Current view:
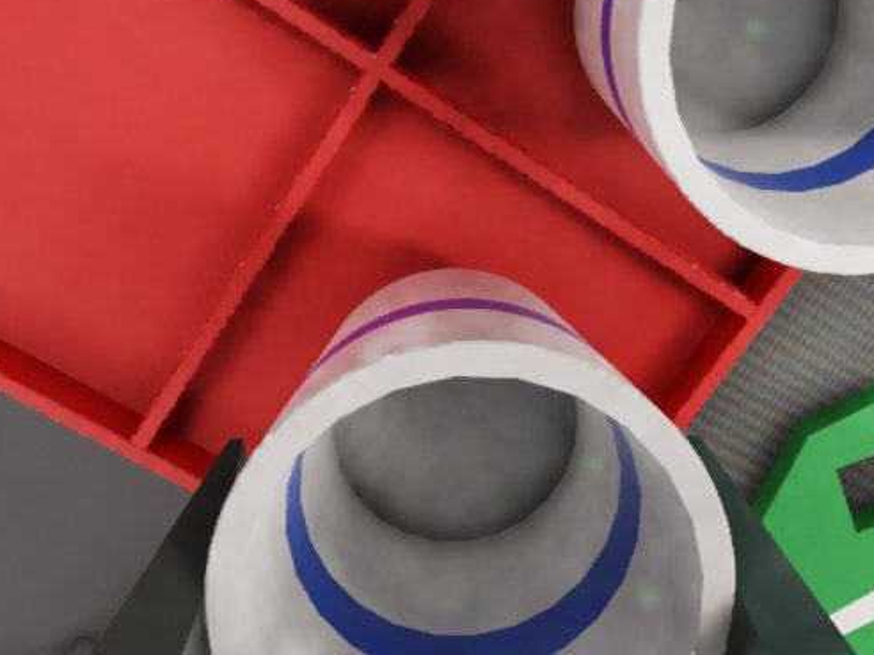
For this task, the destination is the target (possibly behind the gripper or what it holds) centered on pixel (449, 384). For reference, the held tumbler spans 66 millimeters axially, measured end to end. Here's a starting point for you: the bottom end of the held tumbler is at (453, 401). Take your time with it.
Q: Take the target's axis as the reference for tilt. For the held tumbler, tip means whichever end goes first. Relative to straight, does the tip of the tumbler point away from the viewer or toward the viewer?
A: away
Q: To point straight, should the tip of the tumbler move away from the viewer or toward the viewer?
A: toward
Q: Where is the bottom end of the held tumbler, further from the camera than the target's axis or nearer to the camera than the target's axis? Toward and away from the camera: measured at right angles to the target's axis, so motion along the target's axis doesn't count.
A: Nearer
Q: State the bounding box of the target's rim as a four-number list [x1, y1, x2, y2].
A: [143, 79, 749, 643]
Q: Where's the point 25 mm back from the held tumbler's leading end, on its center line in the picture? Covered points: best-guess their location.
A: (458, 454)
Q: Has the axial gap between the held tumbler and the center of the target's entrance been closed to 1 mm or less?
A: No
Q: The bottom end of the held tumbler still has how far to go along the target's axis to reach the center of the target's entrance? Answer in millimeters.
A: 9 mm
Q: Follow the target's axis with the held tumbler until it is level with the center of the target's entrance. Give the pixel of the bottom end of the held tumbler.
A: (450, 378)
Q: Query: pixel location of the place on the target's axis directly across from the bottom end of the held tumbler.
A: (451, 407)
